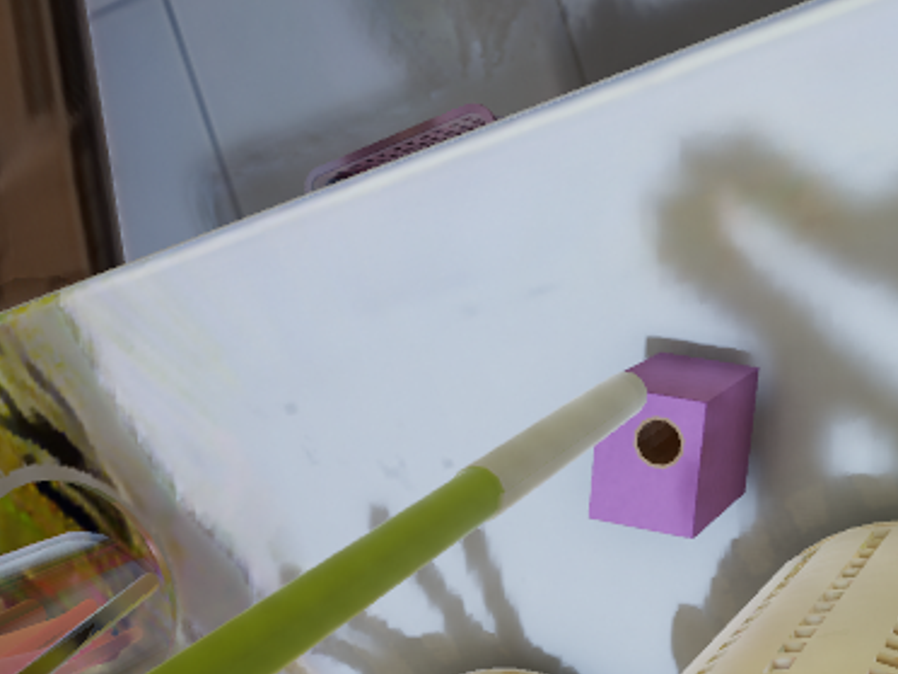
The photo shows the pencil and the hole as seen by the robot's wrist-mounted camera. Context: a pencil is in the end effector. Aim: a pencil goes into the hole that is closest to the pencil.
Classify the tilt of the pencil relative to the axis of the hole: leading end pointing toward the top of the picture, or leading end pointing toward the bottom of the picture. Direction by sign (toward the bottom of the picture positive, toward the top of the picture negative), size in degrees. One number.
-1
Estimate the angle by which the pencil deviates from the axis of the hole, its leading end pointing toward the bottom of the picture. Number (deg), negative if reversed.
-1
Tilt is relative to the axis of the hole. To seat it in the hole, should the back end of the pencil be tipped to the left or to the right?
left
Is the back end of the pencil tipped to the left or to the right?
right
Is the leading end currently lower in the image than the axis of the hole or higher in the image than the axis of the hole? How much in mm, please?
Higher, 20.1 mm
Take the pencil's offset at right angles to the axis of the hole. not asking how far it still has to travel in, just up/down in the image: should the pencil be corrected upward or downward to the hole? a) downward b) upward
a
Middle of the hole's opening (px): [658, 442]
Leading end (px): [628, 391]
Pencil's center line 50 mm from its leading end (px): [513, 469]
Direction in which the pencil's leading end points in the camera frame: [0.36, -0.26, 0.90]
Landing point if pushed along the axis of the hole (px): [712, 344]
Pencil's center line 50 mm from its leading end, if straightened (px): [504, 460]
